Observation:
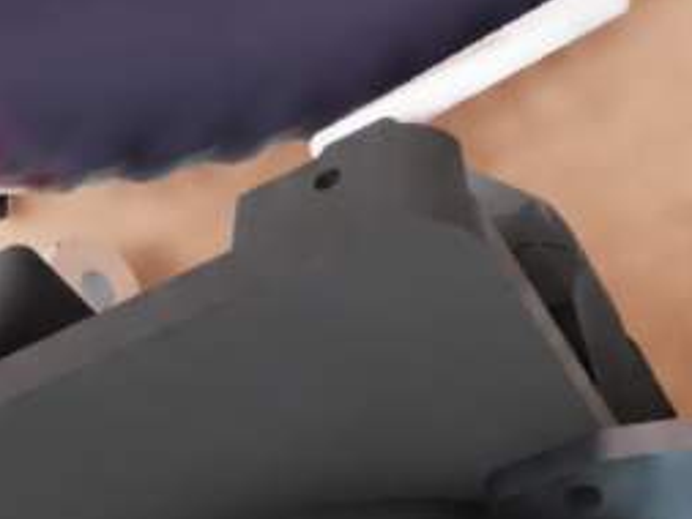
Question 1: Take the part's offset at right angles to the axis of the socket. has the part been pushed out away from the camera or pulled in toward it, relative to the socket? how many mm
pulled in toward the camera, 3.0 mm
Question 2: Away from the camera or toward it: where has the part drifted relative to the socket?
Toward it
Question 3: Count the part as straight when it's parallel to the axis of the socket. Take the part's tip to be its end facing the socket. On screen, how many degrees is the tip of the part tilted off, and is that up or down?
2°, up
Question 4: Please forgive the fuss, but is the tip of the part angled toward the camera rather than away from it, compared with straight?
No
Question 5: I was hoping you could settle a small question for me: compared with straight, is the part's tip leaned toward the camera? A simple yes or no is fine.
No
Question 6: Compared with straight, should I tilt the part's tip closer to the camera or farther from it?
Closer to the camera.
